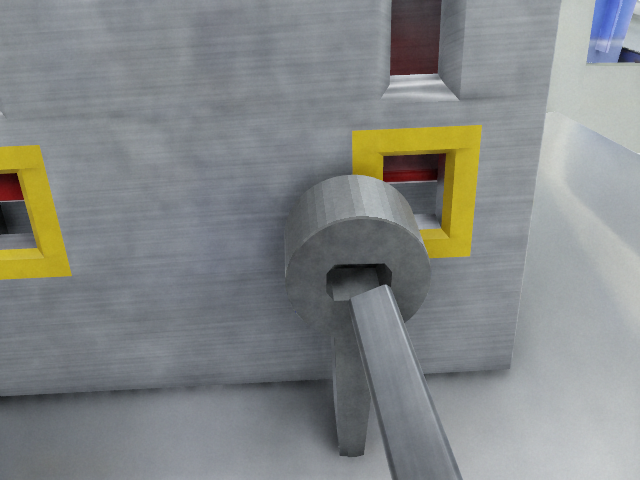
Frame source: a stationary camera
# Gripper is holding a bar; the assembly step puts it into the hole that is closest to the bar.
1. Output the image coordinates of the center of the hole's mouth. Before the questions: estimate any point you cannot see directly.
[359, 282]
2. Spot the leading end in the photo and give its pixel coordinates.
[370, 297]
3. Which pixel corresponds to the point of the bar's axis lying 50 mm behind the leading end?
[420, 457]
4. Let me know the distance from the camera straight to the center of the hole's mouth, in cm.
16.0 cm
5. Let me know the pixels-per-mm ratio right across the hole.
4.4
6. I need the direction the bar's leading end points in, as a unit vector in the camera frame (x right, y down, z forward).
[-0.09, -0.42, 0.90]
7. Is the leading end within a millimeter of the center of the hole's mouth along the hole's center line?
No
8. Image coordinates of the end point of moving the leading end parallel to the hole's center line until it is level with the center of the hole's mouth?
[367, 283]
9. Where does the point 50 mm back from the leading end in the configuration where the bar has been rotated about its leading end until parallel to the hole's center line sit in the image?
[407, 478]
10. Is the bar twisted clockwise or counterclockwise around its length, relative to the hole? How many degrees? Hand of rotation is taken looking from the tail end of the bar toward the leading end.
Counterclockwise, 22°
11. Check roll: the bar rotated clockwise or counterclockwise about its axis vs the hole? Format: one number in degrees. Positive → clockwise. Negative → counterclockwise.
-22
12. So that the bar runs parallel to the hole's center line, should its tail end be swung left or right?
Left
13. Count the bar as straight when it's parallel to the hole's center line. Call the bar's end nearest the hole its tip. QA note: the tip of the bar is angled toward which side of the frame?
Left
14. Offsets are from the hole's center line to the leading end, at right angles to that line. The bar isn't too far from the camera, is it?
Yes, it is.
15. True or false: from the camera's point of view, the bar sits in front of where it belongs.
False
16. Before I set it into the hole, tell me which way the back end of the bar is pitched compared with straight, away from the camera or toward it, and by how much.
Toward the camera by 5°
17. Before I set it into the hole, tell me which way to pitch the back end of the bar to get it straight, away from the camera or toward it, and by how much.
Away from the camera by 5°
